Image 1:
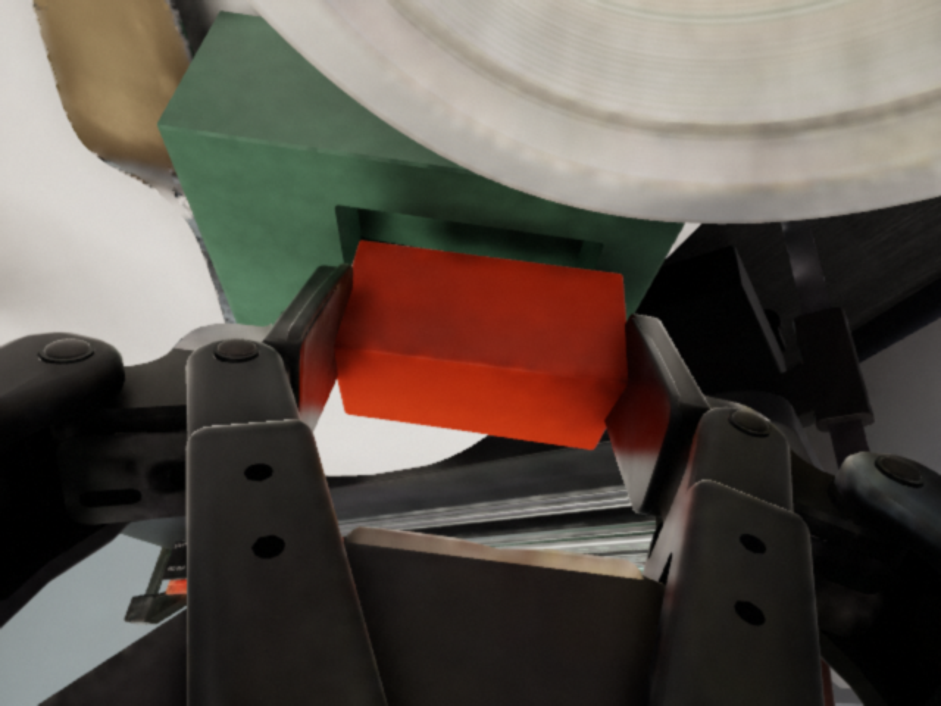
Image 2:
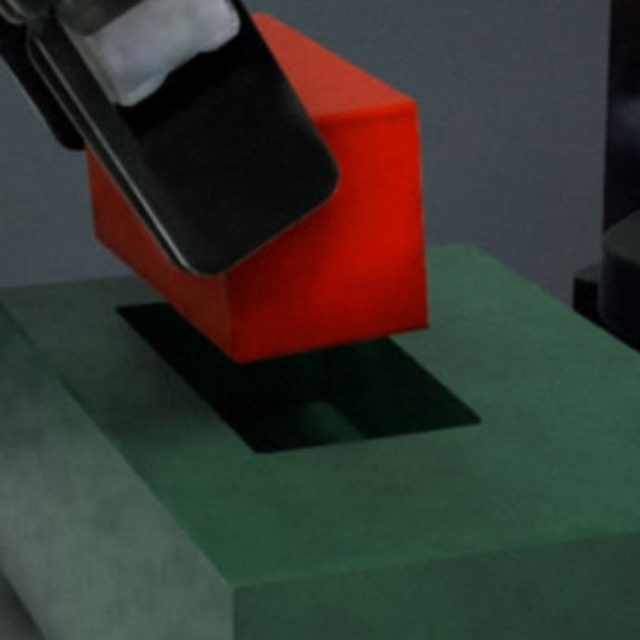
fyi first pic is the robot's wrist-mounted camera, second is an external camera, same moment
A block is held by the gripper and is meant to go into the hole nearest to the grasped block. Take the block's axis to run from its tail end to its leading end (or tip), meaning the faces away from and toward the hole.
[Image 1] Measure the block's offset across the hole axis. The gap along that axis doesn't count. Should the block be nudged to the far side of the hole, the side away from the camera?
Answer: Yes

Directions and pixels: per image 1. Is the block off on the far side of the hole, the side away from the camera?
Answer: No

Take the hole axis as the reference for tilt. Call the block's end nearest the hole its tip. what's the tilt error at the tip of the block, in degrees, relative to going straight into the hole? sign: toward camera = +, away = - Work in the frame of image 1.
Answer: -4°

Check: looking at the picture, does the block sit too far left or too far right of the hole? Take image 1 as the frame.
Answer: Too far right

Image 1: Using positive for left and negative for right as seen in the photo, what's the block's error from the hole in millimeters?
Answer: -5.8 mm

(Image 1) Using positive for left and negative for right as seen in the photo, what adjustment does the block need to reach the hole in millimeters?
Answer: +5.8 mm
